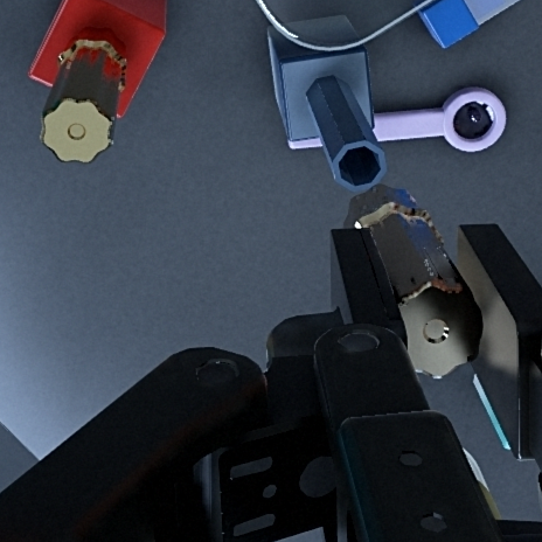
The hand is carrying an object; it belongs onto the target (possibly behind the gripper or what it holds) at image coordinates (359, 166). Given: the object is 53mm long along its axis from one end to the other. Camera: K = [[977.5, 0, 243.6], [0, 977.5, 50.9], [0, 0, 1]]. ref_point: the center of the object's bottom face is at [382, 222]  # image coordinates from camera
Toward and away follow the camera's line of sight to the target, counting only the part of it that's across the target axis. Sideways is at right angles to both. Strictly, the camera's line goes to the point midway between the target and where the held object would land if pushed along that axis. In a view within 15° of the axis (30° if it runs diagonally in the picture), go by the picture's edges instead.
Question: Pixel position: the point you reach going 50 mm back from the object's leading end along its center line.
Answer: [431, 323]

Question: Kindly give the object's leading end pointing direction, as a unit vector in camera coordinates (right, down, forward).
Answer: [-0.01, -0.15, 0.99]

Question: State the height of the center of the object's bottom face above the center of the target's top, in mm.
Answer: 29.2 mm

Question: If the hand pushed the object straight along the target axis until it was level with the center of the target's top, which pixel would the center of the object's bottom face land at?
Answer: [357, 166]

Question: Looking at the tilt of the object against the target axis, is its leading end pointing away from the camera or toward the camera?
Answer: Away

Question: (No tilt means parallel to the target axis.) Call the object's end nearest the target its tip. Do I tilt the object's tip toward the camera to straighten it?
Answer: Yes.
